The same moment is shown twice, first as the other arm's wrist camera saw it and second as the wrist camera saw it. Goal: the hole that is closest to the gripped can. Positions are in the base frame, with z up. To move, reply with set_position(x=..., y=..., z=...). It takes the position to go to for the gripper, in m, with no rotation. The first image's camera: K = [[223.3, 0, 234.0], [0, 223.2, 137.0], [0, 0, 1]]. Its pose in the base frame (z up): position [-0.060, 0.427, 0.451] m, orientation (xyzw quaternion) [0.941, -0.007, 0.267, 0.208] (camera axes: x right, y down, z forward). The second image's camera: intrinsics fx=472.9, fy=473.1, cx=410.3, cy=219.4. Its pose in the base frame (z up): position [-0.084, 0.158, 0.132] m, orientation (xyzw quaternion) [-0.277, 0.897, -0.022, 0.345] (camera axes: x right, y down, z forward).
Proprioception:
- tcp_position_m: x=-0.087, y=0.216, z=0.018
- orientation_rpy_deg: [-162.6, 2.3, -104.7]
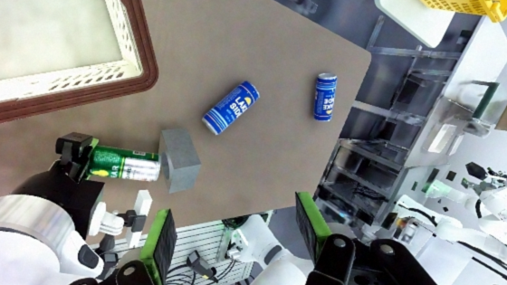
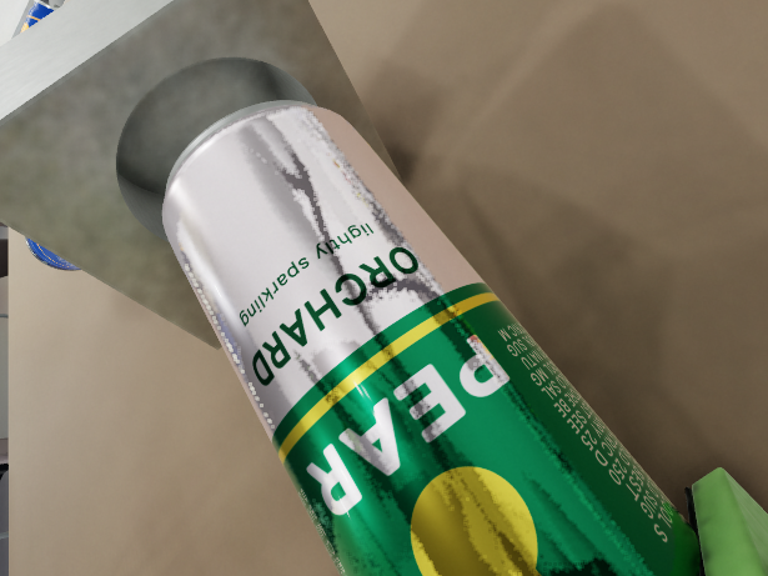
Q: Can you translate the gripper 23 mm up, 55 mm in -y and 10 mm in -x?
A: set_position(x=-0.097, y=0.161, z=0.041)
